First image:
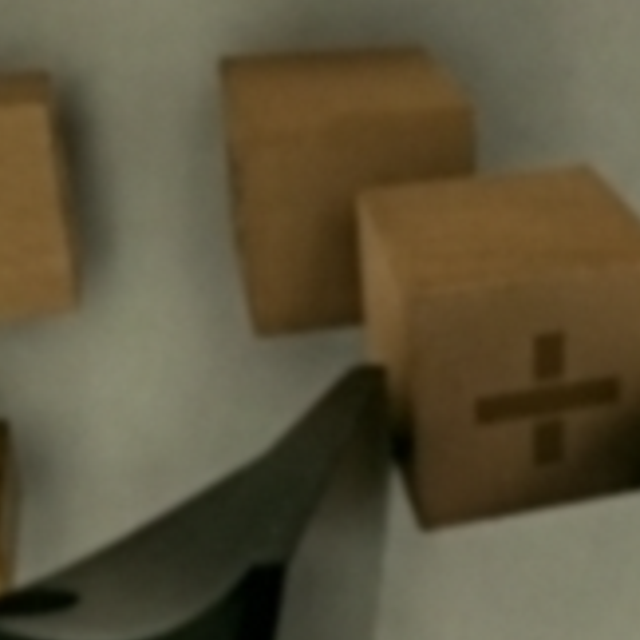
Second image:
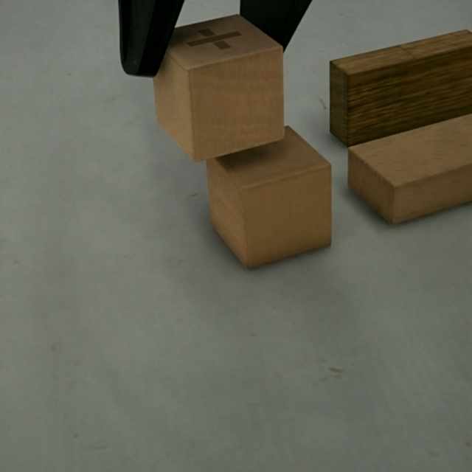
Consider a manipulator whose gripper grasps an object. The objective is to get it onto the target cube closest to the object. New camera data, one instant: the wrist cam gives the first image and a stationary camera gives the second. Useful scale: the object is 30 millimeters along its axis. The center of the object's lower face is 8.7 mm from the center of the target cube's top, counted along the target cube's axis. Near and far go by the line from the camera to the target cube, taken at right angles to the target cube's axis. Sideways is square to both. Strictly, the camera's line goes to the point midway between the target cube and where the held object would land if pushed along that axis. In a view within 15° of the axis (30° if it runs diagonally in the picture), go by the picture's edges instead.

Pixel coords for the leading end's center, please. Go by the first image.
[478, 282]
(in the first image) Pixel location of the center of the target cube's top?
[364, 225]
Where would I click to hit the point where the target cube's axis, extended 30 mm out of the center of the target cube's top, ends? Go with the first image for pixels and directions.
[415, 332]
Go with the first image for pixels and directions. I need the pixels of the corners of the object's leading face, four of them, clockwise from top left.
[355, 187], [590, 160], [587, 366], [370, 400]
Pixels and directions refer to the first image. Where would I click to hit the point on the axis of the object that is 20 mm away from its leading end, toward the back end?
[522, 356]
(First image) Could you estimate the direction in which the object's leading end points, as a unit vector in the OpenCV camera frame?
[-0.30, -0.42, 0.86]
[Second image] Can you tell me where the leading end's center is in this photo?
[219, 131]
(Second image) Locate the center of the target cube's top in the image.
[266, 154]
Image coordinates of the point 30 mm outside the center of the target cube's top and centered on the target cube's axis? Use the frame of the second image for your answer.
[263, 64]
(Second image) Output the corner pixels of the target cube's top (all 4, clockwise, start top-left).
[203, 145], [289, 123], [333, 163], [241, 188]
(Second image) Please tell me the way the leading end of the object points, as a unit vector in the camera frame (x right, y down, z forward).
[0.04, 0.83, 0.55]
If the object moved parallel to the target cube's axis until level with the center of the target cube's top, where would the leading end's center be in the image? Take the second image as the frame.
[221, 156]
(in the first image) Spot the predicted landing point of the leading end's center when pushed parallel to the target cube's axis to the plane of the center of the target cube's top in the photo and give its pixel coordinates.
[461, 254]
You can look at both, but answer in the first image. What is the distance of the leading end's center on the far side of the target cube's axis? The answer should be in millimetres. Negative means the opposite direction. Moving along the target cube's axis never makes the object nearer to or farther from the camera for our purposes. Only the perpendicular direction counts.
+10.5
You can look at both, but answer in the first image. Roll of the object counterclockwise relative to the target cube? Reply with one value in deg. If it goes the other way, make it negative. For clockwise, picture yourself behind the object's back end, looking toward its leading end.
+2
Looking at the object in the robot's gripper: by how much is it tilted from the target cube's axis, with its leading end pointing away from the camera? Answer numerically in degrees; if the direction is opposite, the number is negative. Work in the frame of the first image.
+1
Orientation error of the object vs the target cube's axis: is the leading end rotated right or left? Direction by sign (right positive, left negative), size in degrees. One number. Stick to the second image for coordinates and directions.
-1
